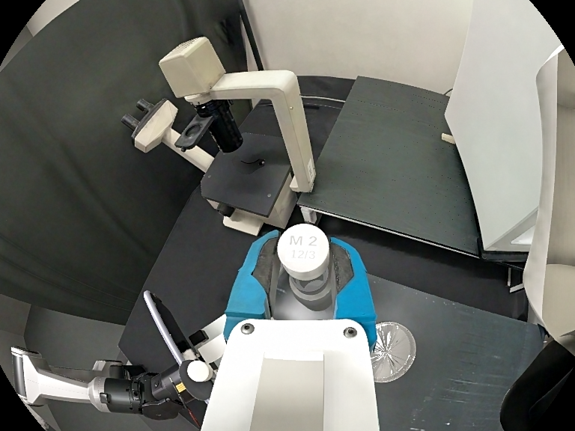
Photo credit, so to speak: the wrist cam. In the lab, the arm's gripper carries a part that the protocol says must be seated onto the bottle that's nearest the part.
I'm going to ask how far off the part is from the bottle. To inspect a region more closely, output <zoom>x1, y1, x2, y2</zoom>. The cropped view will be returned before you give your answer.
<zoom>260, 220, 360, 320</zoom>
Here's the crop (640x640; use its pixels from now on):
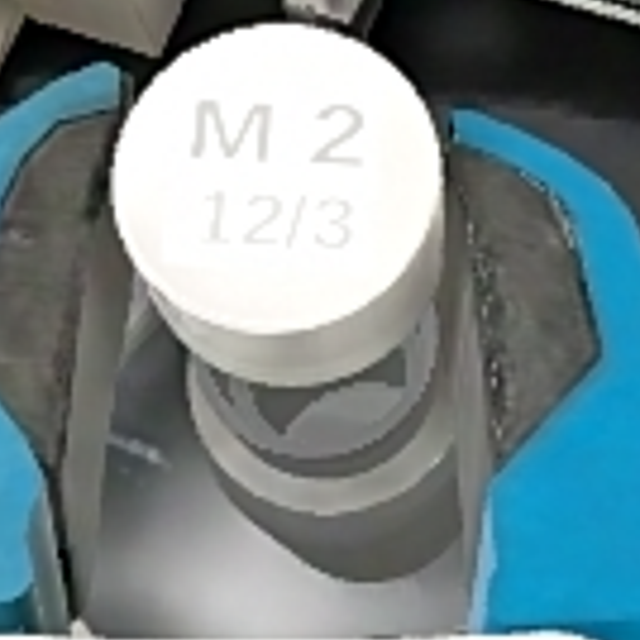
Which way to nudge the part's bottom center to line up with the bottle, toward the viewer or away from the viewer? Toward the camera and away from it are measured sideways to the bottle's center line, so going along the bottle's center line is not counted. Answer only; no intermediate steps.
toward
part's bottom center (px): [294, 237]
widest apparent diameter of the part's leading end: 303 px
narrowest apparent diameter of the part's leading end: 285 px
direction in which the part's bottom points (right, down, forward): [0.17, 0.46, 0.87]
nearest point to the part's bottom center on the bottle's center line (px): [306, 318]
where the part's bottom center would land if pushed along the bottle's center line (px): [301, 257]
